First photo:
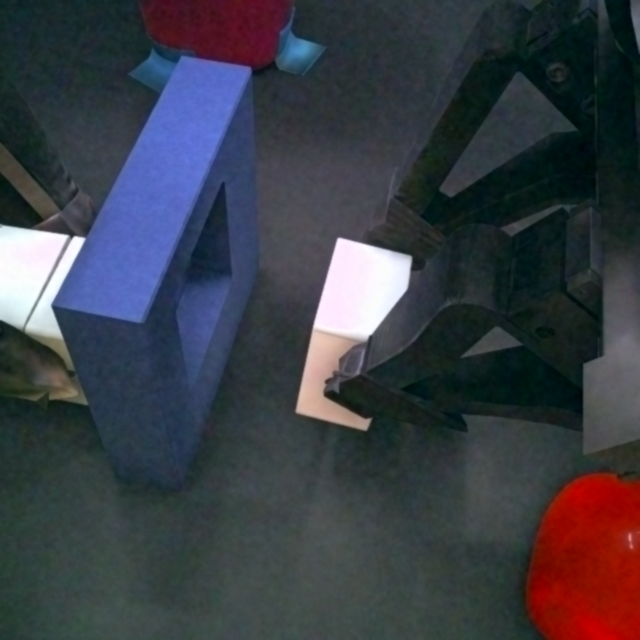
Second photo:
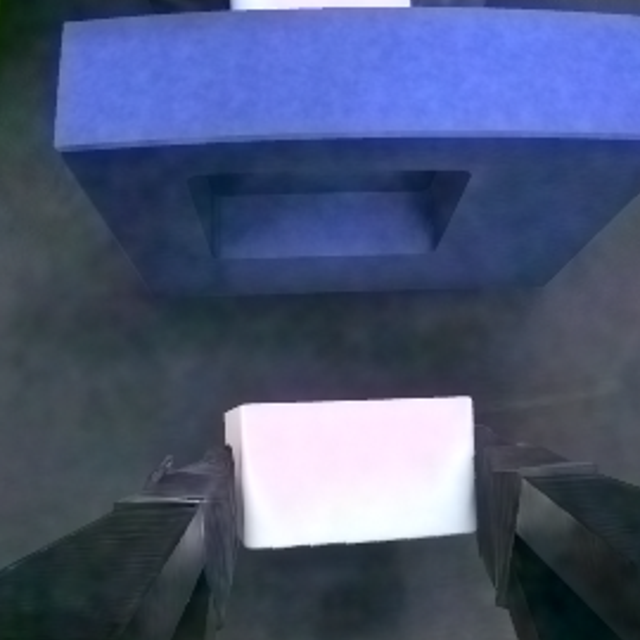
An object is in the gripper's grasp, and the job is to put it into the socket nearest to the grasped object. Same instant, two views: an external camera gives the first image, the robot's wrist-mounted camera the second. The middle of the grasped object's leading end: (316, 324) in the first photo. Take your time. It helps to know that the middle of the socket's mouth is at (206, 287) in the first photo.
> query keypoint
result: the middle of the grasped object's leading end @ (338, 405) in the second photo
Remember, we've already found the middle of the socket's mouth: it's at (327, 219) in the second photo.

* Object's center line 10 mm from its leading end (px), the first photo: (351, 333)
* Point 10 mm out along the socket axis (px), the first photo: (242, 294)
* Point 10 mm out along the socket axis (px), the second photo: (329, 276)
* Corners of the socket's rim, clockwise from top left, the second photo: (184, 175), (475, 168), (433, 253), (213, 260)
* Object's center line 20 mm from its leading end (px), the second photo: (342, 521)
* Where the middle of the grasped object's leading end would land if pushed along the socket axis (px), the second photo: (330, 234)
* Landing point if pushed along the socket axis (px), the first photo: (210, 304)
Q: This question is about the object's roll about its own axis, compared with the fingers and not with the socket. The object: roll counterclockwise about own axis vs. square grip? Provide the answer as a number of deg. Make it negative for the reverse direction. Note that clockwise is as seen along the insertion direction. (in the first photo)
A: -9
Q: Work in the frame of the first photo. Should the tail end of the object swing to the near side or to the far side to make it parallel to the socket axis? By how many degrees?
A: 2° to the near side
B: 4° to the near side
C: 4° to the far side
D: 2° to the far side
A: B
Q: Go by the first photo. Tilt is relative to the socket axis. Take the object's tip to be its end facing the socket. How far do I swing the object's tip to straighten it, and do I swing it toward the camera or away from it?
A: 4°, away from the camera
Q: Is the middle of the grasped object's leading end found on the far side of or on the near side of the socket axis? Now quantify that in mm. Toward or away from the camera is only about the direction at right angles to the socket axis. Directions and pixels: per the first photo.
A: Far side, 7.4 mm
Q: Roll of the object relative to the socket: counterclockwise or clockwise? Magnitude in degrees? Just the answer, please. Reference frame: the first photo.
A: Clockwise, 8°
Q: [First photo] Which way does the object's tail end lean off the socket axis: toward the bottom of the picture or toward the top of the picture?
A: Down
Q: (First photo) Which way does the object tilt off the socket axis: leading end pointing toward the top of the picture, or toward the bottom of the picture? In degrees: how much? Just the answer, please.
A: Up, 3°
